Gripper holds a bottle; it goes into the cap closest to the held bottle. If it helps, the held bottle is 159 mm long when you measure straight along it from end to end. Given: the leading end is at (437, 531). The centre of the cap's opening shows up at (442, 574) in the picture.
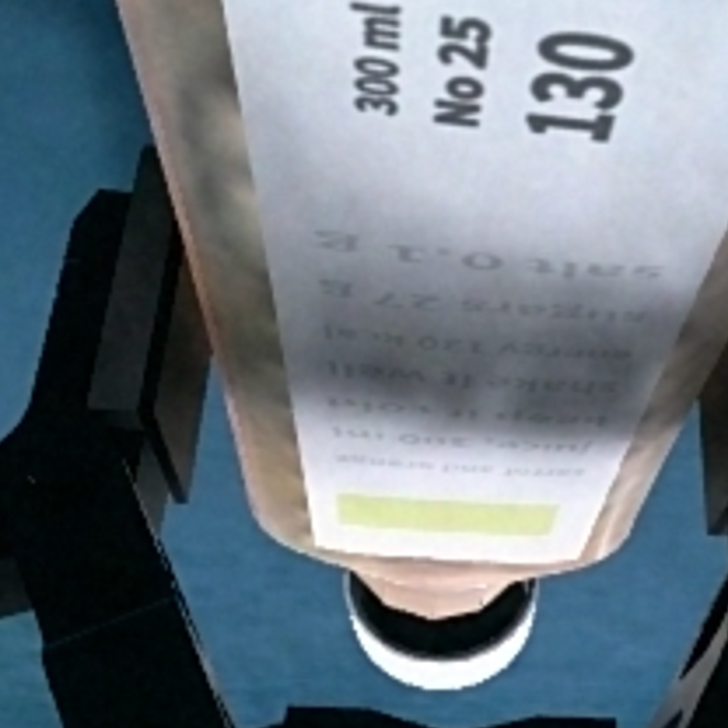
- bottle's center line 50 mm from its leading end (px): (452, 410)
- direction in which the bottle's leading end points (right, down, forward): [-0.13, 0.40, 0.91]
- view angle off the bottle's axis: 22°
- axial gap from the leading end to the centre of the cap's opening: 20.9 mm
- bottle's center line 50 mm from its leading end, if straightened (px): (426, 371)
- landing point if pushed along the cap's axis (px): (440, 581)
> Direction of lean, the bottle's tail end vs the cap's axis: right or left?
right
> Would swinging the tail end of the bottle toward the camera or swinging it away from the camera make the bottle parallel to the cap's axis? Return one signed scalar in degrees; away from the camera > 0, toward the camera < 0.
8
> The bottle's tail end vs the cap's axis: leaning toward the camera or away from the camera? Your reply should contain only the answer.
toward
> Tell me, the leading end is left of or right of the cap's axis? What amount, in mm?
left, 0.5 mm
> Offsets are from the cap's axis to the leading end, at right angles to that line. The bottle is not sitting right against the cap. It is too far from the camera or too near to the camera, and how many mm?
Too near to the camera, by 1.7 mm.
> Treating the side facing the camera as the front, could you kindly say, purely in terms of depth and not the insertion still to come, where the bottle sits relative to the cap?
In front of it
